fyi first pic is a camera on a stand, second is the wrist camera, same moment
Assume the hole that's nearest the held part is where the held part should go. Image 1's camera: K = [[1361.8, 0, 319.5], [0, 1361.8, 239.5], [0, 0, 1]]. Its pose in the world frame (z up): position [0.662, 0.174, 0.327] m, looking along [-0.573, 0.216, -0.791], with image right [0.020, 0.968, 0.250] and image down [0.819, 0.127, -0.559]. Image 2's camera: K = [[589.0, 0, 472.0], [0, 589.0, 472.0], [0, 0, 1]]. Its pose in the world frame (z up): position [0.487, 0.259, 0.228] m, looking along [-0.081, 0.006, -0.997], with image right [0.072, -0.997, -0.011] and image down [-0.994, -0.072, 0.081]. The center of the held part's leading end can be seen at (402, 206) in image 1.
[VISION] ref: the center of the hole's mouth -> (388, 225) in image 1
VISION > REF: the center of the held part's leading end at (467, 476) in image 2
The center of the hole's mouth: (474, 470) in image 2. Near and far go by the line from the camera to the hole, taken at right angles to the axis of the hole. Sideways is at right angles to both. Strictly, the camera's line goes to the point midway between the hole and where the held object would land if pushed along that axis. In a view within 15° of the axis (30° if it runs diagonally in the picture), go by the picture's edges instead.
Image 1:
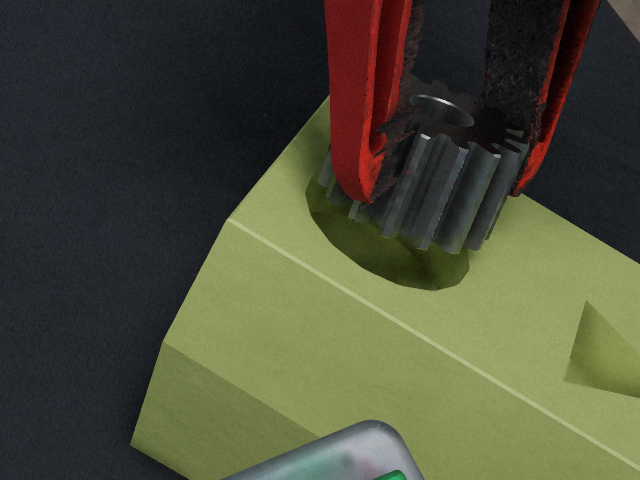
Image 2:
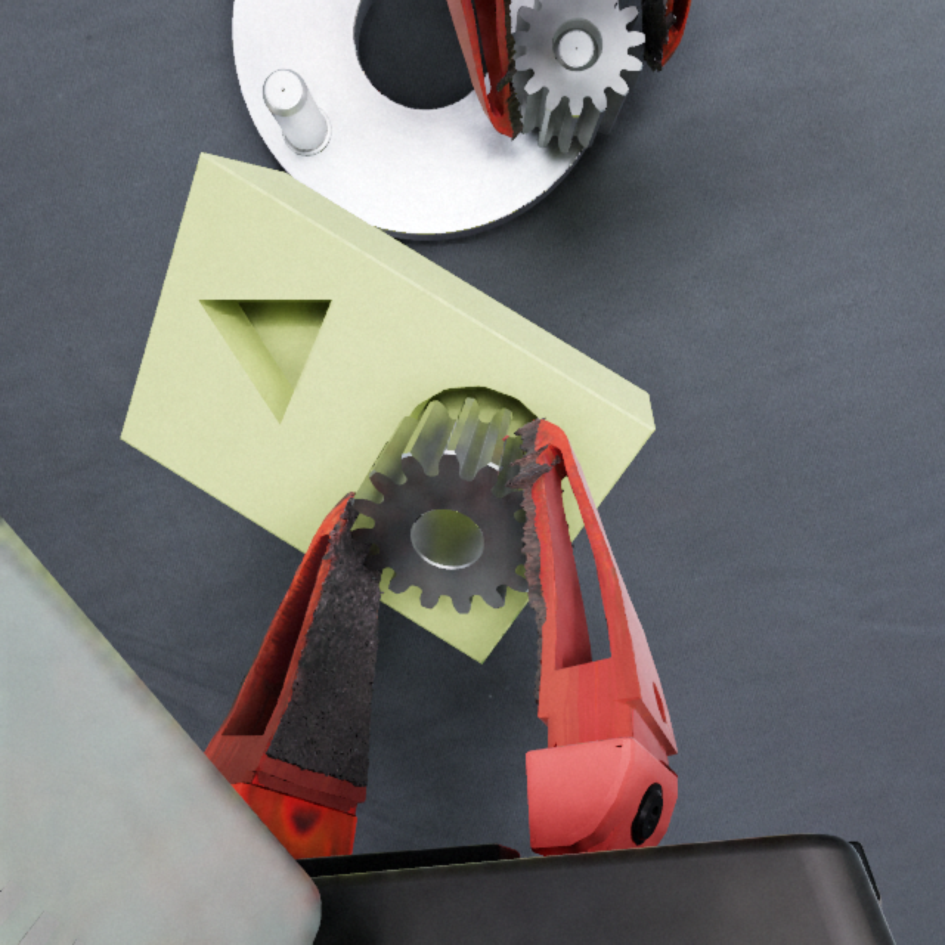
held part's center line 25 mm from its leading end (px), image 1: (441, 111)
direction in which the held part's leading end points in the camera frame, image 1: [-0.32, 0.85, 0.41]
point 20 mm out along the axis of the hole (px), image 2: (454, 499)
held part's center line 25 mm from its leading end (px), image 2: (447, 539)
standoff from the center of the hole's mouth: 6.6 mm
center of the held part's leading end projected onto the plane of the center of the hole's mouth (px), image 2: (473, 467)
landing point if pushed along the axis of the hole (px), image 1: (390, 227)

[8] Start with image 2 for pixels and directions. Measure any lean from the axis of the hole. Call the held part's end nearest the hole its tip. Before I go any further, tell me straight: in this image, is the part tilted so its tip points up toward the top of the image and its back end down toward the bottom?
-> Yes

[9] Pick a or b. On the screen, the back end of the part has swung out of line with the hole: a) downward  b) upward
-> a

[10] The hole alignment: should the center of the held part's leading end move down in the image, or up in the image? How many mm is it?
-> down, 0.5 mm

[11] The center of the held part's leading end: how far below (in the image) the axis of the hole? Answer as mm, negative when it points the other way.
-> -0.5

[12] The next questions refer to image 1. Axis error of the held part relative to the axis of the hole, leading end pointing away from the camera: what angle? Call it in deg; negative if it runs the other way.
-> -8
